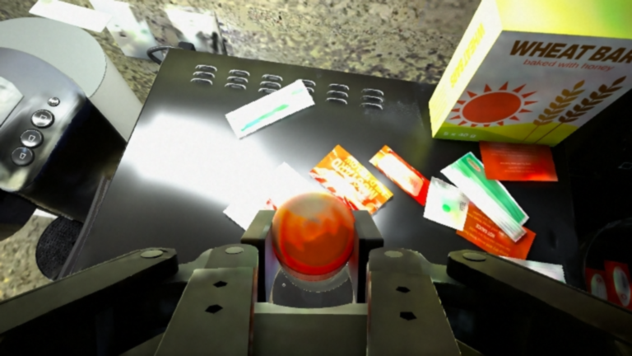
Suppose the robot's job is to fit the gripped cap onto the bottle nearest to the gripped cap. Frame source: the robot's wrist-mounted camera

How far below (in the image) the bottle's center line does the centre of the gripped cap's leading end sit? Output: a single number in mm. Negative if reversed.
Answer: -0.2
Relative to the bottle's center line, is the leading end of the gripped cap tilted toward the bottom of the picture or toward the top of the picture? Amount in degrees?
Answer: Up, 3 degrees
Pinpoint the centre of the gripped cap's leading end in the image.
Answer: (313, 240)
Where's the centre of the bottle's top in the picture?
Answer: (317, 249)
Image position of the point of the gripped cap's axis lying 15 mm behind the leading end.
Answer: (313, 231)
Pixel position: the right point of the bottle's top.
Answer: (358, 249)
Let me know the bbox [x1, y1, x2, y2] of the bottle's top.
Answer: [277, 210, 358, 291]
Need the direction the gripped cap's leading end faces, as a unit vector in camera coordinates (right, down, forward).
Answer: [-0.02, 0.36, 0.93]
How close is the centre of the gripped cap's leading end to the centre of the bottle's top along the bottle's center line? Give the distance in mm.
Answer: Unclear when looking along the axis: about 6 to 22 mm. A look from the side would help.
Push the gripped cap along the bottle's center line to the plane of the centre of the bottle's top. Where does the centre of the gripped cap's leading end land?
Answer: (312, 248)
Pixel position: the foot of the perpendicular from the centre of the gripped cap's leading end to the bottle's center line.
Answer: (318, 240)
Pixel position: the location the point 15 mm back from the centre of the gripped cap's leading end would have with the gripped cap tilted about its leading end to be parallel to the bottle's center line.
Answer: (313, 229)
